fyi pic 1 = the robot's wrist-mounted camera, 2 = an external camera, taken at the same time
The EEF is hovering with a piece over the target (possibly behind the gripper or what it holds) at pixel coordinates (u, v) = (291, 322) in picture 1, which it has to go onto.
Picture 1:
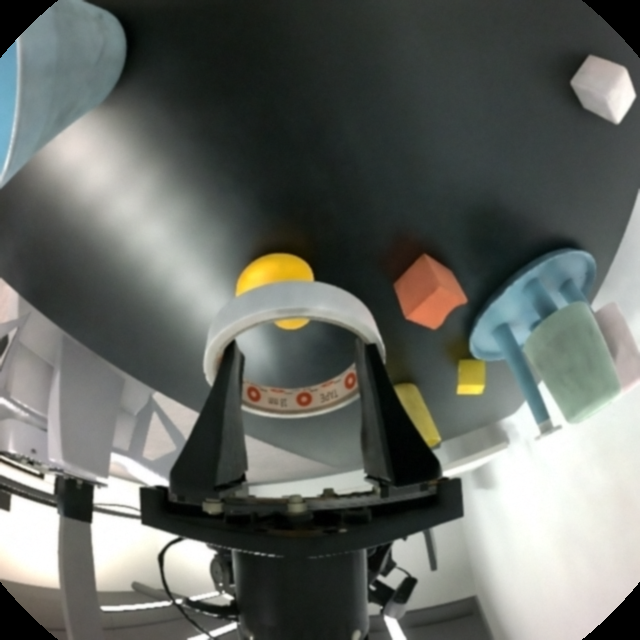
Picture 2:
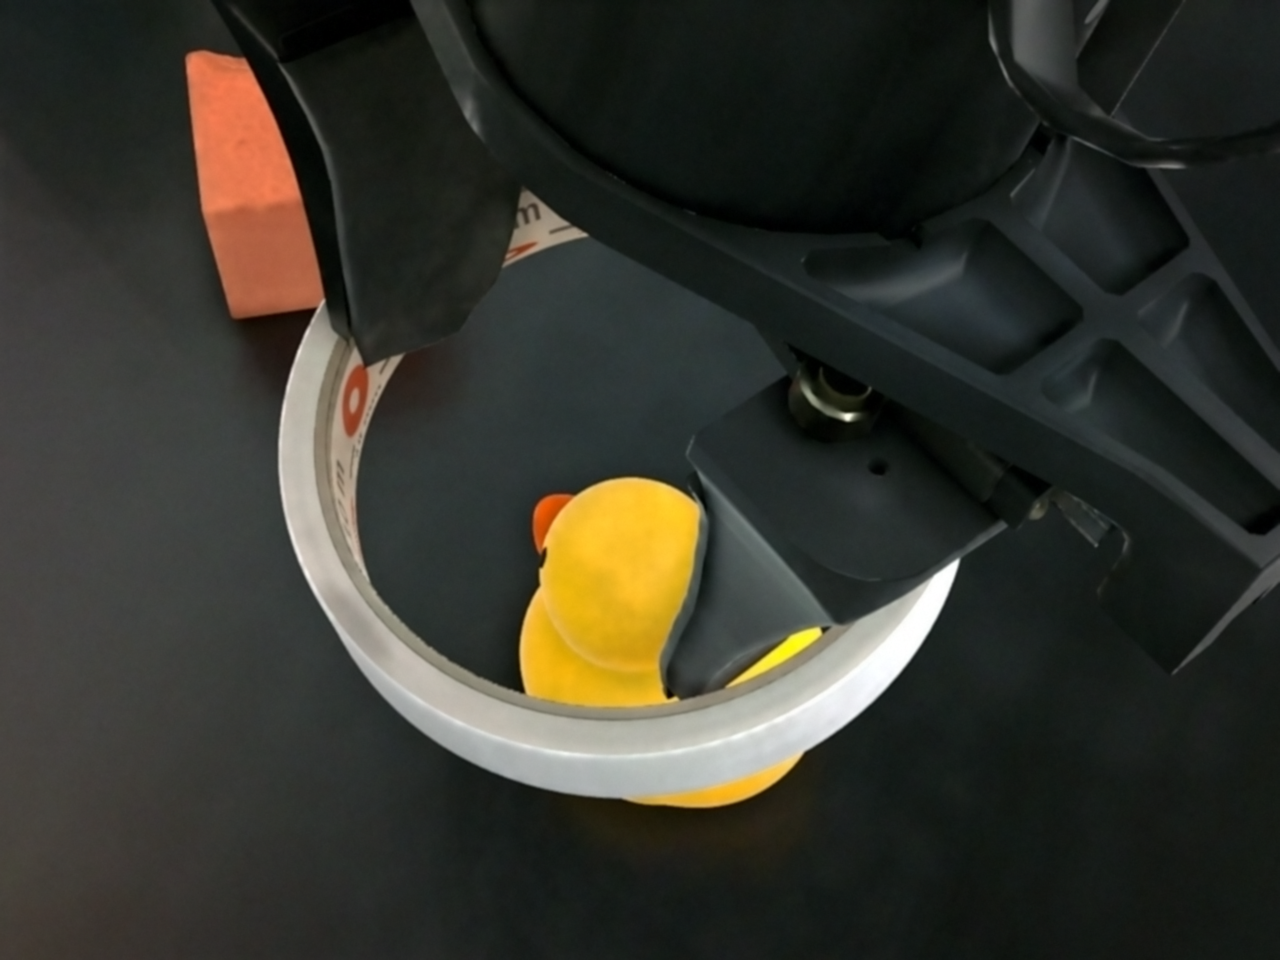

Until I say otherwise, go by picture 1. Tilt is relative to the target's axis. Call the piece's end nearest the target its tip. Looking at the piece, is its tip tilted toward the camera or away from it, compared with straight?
away
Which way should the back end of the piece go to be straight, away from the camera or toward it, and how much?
Away from the camera, 7 degrees.
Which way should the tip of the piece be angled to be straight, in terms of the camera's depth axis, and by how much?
Toward the camera, 7°
